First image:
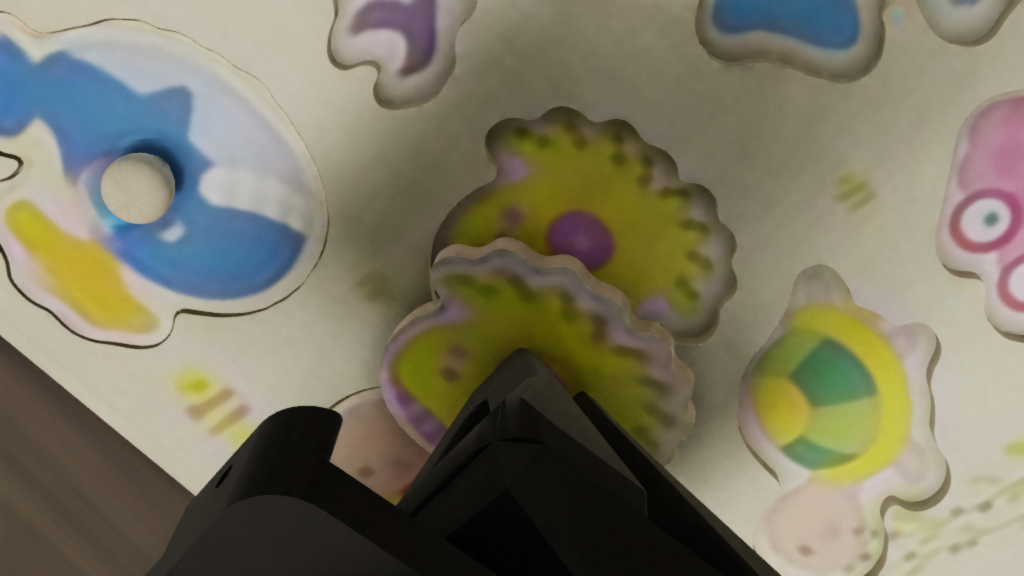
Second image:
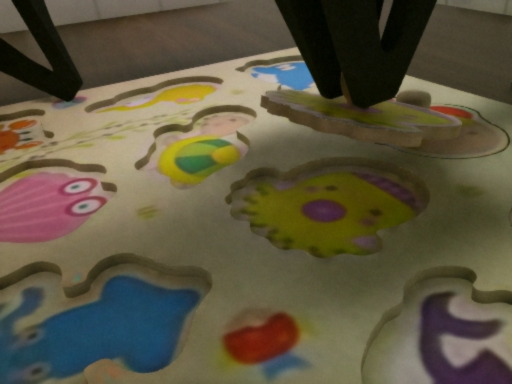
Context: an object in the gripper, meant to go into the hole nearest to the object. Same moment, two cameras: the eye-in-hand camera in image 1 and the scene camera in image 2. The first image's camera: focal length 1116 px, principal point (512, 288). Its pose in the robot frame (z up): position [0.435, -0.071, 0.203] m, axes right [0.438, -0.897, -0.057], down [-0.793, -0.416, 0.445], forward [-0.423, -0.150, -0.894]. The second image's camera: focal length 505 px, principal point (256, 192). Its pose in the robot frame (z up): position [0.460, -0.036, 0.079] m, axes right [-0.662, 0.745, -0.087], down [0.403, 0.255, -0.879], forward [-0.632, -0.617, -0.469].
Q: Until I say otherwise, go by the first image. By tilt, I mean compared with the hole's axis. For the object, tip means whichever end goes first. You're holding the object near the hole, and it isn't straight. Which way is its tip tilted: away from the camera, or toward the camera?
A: toward
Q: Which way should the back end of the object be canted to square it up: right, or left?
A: It should be canted right.
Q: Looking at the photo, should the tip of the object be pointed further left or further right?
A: It should be pointed further left.
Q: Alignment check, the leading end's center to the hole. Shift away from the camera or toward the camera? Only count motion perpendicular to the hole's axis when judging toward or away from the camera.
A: Toward
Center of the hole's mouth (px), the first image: (580, 255)
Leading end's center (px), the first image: (534, 371)
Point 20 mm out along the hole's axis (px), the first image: (580, 302)
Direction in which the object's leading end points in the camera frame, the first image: [0.21, -0.61, 0.77]
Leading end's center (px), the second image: (357, 119)
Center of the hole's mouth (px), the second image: (323, 198)
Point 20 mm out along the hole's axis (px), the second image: (321, 135)
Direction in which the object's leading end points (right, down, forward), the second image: [-0.12, 0.94, 0.33]
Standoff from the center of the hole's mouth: 19 mm
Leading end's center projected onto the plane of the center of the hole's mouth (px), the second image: (356, 176)
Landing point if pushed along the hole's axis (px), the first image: (538, 322)
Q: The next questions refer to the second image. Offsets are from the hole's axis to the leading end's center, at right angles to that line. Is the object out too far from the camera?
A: Yes
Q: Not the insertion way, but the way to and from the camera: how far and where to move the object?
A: 14 mm closer to the camera
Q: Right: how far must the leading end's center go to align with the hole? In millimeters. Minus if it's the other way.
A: -10
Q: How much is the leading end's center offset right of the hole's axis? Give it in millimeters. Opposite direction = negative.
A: 10
